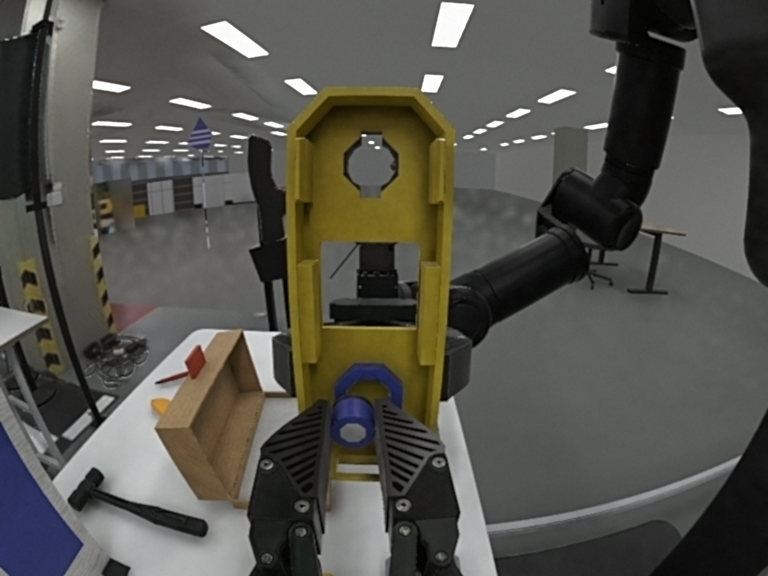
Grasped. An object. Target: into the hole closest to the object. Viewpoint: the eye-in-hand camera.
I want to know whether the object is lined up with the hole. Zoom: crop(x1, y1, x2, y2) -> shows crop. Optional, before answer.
crop(280, 340, 410, 470)
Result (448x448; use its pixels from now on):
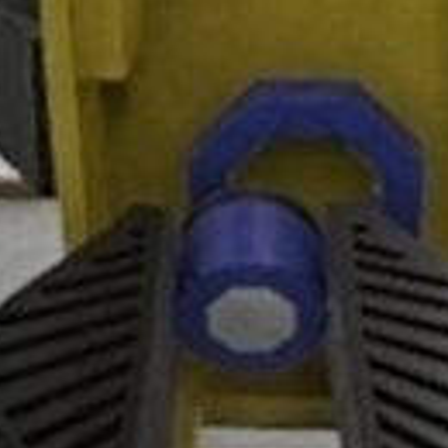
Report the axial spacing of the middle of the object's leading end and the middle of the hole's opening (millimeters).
2
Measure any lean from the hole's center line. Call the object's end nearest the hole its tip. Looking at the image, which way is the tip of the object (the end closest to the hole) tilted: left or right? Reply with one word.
left
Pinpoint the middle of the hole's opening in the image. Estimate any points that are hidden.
(304, 206)
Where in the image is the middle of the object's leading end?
(250, 235)
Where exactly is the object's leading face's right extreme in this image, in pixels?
(318, 238)
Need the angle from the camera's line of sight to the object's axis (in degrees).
38
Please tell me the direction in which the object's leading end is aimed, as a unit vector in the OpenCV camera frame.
[-0.08, -0.33, 0.94]
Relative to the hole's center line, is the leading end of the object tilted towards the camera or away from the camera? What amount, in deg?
5 degrees towards
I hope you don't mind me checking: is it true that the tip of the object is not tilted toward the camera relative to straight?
No
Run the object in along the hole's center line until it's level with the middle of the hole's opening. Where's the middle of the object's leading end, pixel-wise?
(251, 226)
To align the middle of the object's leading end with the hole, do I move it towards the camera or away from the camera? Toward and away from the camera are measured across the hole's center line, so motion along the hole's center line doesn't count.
Towards
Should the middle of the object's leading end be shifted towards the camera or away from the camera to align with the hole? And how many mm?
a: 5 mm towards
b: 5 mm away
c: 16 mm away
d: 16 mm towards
a
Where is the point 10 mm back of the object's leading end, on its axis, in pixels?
(250, 277)
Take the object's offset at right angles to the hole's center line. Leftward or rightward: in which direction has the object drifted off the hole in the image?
Leftward
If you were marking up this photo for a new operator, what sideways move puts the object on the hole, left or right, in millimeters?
Right, 8 mm
